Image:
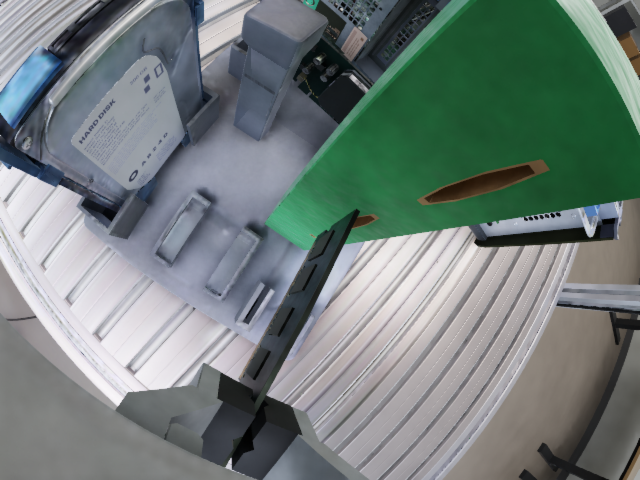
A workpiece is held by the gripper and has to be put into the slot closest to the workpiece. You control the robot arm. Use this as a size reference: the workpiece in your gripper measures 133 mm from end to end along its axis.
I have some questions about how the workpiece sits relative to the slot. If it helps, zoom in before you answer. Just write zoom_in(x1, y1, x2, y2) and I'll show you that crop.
zoom_in(170, 80, 450, 360)
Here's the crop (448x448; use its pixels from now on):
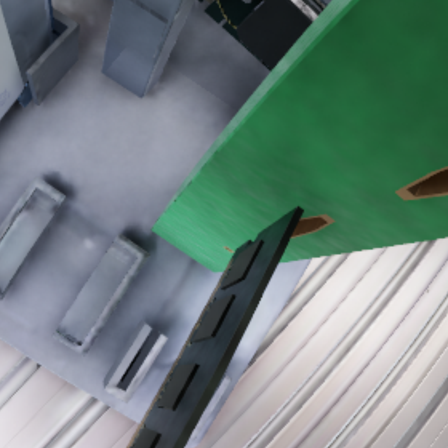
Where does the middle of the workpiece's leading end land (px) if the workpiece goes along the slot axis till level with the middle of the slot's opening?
(284, 201)
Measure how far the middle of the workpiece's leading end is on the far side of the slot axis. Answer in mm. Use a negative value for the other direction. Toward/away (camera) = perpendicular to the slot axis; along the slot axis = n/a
-12.3
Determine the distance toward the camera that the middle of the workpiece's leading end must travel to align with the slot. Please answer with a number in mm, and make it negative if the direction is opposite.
-12.3
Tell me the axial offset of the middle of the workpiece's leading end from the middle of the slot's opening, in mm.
8.1
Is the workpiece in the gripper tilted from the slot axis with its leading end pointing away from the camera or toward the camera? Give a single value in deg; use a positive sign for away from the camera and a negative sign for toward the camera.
13
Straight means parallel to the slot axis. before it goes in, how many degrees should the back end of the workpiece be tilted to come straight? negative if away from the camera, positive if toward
-13°
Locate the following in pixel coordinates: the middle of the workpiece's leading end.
(266, 231)
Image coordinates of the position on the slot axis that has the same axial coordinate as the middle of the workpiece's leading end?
(279, 256)
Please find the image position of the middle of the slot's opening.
(295, 228)
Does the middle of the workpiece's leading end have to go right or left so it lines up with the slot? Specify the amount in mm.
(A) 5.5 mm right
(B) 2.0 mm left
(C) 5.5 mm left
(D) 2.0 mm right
A
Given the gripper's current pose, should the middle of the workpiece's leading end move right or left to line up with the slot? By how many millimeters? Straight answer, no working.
5.5 mm right
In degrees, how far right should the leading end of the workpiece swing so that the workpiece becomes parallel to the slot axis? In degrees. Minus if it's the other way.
4
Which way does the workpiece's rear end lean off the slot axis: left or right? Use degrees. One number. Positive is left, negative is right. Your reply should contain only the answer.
-4
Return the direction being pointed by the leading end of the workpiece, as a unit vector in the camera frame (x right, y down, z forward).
[0.44, -0.80, 0.42]
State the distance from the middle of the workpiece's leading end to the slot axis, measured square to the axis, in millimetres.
13.5
